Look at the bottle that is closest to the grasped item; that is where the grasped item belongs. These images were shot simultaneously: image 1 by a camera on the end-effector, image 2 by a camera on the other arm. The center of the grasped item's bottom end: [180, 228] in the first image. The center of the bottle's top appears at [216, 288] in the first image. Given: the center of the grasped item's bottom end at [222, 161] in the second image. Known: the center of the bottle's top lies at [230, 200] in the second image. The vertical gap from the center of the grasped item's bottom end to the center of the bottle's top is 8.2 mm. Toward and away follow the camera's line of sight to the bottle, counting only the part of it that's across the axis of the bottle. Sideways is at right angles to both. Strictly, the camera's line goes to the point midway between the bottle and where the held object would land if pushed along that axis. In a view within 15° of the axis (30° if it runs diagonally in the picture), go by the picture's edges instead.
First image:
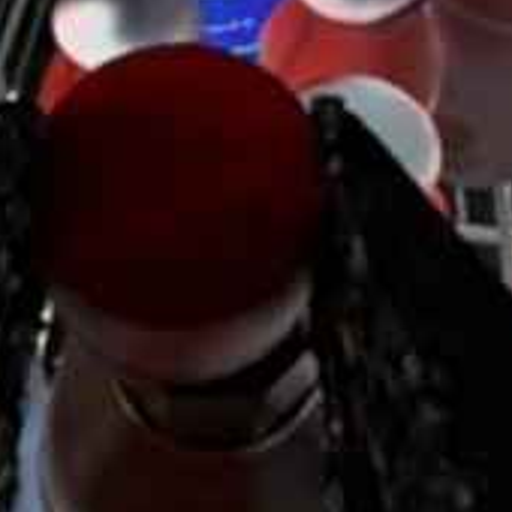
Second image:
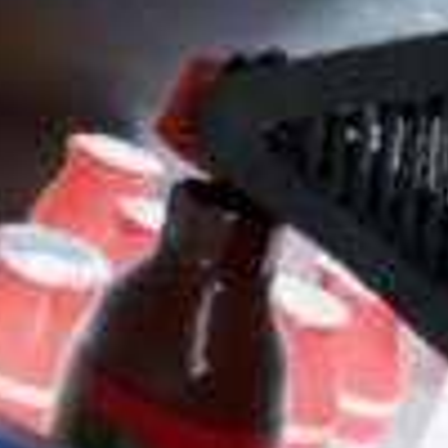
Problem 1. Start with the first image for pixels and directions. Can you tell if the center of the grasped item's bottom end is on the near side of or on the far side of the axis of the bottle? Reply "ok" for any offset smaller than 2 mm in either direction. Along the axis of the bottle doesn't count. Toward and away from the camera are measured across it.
far side

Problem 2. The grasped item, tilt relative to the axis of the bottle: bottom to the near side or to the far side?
far side

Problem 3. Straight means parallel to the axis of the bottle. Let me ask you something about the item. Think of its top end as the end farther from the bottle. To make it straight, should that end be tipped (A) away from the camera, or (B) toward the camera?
A

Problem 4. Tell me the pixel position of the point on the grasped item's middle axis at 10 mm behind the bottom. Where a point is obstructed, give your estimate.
[178, 193]

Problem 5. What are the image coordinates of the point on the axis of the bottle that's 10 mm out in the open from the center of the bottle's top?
[216, 242]

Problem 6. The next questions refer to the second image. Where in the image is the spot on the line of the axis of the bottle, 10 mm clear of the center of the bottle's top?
[242, 155]

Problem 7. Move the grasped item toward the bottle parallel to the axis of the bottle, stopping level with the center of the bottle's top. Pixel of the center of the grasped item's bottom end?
[212, 198]

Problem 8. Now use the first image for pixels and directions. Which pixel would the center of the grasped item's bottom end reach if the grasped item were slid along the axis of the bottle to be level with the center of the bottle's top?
[181, 266]

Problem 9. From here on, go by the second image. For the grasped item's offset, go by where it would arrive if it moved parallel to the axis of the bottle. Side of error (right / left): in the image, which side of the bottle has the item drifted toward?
Left
